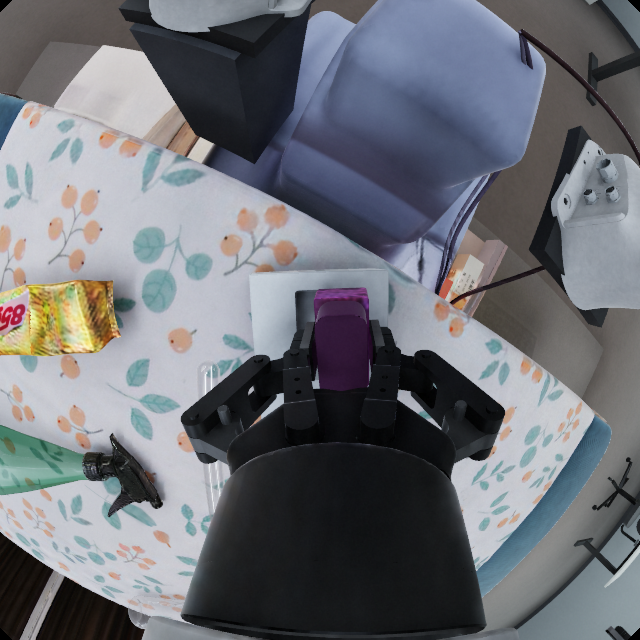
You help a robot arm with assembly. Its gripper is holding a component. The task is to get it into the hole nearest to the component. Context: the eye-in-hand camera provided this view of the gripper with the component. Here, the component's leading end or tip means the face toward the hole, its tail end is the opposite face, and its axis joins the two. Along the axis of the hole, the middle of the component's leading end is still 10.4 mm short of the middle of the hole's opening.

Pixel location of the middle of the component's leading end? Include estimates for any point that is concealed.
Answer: [343, 333]
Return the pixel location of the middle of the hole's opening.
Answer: [321, 336]
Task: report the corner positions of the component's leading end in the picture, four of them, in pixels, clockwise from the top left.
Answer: [316, 289], [366, 287], [367, 372], [322, 373]
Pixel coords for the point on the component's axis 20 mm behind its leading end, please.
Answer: [343, 346]
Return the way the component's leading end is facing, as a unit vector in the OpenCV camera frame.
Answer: [0.08, -0.39, 0.92]
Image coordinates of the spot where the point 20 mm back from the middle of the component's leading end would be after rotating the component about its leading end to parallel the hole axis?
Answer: [350, 340]
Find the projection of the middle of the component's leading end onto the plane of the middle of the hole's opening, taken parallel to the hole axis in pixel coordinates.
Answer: [340, 329]
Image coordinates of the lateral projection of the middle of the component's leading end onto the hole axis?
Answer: [323, 340]
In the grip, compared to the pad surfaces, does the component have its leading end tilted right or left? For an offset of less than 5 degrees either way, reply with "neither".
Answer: neither
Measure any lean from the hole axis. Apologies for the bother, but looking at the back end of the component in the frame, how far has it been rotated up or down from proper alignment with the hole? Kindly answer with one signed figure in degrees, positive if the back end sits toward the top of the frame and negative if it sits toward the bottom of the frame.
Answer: -12°
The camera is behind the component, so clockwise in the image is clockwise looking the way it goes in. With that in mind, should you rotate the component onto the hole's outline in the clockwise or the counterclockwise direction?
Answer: Rotate it in the clockwise direction.
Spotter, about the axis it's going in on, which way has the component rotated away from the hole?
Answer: Counterclockwise
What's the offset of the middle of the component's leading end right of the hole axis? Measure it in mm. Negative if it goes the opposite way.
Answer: 13.5
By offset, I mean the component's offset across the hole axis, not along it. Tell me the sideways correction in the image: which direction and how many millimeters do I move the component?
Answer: Left, 13.5 mm
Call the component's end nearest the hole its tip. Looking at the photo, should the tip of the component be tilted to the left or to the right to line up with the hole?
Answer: To the left.
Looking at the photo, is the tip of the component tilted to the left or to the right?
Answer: To the right.
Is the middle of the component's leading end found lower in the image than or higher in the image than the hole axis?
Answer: higher
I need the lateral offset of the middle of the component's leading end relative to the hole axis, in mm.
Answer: 14.2
